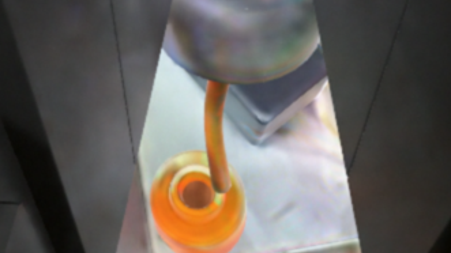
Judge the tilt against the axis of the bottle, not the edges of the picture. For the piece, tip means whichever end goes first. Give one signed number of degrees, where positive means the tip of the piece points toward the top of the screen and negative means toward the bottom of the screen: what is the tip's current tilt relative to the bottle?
-16
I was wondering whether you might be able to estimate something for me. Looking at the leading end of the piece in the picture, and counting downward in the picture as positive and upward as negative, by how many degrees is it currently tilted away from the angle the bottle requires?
+16°
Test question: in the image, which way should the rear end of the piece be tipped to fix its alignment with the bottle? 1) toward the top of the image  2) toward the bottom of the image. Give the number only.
2
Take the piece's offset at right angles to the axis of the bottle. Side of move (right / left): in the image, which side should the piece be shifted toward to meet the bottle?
Left
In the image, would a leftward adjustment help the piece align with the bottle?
Yes
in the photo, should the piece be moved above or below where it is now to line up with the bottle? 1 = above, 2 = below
1
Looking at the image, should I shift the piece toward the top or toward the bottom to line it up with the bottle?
Shift it toward the top of the image.
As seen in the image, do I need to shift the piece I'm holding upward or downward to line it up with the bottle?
upward
